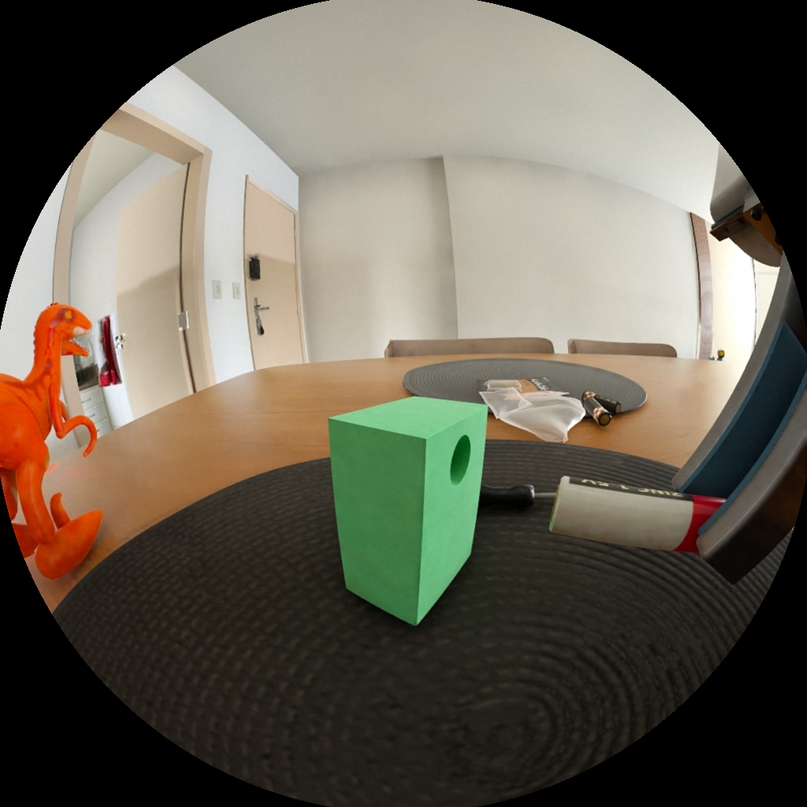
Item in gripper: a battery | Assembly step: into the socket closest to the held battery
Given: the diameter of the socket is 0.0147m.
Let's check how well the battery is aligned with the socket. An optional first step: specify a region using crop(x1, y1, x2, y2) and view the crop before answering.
crop(380, 260, 750, 630)
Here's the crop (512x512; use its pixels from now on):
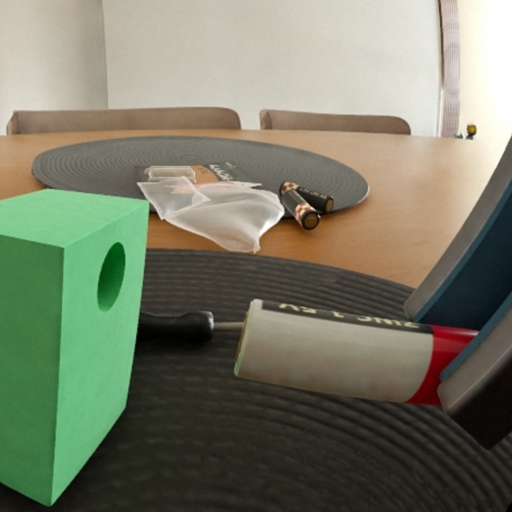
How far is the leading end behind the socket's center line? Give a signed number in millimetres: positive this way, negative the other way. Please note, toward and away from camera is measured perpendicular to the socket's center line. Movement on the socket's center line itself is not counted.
-3.2
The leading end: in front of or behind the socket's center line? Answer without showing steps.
in front
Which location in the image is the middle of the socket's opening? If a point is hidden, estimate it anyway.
(112, 277)
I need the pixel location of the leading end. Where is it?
(240, 336)
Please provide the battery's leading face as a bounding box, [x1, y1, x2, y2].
[230, 298, 249, 375]
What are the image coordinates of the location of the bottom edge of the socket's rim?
(103, 312)
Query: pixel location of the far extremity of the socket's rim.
(122, 281)
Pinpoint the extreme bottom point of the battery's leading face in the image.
(230, 375)
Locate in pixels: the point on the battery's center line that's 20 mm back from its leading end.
(343, 354)
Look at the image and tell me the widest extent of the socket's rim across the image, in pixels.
72
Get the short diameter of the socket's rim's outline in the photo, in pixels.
24
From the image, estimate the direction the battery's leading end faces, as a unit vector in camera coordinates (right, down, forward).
[-0.83, -0.12, 0.54]
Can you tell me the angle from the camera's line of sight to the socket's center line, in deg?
70
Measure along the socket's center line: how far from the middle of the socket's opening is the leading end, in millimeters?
28.1 mm
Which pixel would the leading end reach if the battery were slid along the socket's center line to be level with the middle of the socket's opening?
(99, 305)
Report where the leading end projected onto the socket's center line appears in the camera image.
(248, 303)
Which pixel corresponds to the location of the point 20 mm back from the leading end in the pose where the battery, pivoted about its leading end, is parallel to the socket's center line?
(343, 353)
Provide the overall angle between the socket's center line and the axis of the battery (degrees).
1
